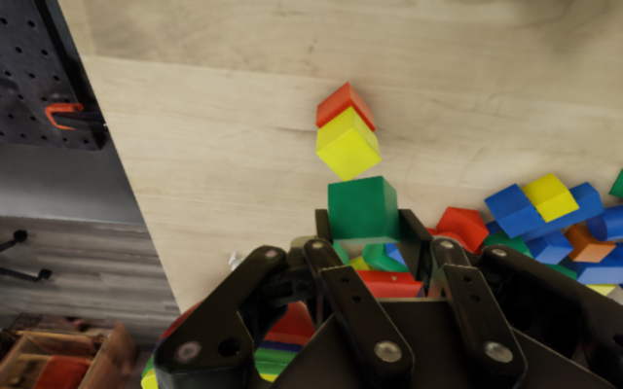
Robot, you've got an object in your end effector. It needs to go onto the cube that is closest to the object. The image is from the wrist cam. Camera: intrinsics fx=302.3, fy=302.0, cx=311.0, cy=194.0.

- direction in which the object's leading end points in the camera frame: [-0.01, -0.97, 0.26]

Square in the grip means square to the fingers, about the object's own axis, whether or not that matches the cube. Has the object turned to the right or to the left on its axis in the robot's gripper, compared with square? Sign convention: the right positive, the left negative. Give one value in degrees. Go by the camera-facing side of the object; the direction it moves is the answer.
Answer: -29

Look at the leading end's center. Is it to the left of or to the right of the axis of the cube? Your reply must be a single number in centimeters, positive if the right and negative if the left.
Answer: 0.6

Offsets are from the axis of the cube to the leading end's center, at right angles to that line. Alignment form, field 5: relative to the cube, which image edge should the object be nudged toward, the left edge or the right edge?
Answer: Left edge
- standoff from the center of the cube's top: 3.0 cm

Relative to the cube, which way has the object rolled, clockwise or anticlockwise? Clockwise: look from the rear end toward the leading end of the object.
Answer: clockwise
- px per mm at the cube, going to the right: 1.6
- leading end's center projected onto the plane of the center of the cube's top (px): (359, 156)
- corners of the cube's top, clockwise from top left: (315, 153), (354, 126), (382, 161), (344, 183)

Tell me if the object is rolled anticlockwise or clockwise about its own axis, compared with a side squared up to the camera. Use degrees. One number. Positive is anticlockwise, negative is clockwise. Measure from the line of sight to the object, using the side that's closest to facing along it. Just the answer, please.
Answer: 18
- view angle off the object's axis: 74°
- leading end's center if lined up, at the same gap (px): (351, 187)
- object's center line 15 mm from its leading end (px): (364, 214)

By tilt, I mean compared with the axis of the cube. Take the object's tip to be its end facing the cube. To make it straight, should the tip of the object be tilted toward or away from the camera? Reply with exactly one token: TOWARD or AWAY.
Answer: AWAY
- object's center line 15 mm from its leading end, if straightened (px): (365, 205)
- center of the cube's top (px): (349, 157)
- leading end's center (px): (363, 186)
